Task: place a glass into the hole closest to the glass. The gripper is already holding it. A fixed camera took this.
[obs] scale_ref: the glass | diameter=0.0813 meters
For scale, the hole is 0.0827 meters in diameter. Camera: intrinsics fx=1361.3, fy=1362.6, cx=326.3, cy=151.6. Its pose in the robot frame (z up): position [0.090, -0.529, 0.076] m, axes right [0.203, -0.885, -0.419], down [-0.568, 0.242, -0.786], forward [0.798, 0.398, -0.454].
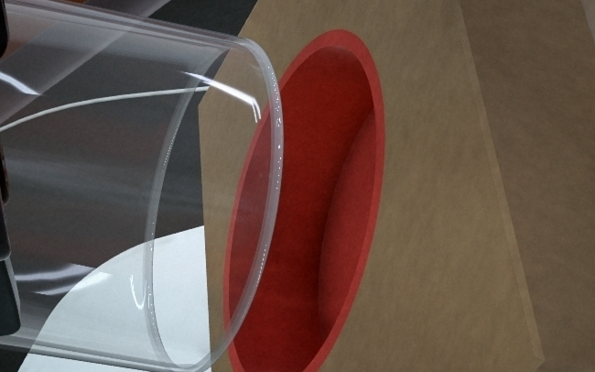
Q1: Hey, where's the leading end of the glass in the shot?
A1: (211, 205)
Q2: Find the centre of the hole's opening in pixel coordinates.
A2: (295, 214)
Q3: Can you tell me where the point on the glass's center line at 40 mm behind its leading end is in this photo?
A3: (48, 176)
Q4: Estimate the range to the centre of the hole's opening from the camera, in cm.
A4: 32.5 cm
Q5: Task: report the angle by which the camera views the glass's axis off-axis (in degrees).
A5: 70 deg
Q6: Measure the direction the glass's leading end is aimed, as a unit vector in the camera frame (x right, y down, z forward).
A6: [0.89, 0.18, 0.42]
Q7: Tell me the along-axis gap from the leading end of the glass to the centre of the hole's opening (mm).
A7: 18.1 mm
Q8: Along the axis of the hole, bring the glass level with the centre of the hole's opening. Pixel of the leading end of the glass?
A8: (280, 220)
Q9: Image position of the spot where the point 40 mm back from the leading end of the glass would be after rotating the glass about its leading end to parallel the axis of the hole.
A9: (48, 170)
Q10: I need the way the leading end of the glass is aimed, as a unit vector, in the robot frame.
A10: [0.41, -0.58, -0.71]
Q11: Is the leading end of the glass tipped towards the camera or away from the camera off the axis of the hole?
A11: Away
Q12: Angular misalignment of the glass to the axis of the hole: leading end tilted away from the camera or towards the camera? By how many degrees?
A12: Away, 2 deg
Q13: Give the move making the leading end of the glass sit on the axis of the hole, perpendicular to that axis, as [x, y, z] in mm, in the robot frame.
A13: [-4.3, -6.8, 3.4]
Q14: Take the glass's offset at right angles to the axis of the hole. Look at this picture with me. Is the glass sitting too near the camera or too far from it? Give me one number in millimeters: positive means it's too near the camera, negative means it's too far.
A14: -8.4 mm
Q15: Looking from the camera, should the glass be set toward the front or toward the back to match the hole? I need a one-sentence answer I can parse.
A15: It should be set toward the front.
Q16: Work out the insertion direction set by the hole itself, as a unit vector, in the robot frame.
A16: [0.37, -0.59, -0.72]
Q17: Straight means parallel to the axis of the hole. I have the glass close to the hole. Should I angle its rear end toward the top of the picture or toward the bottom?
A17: Top
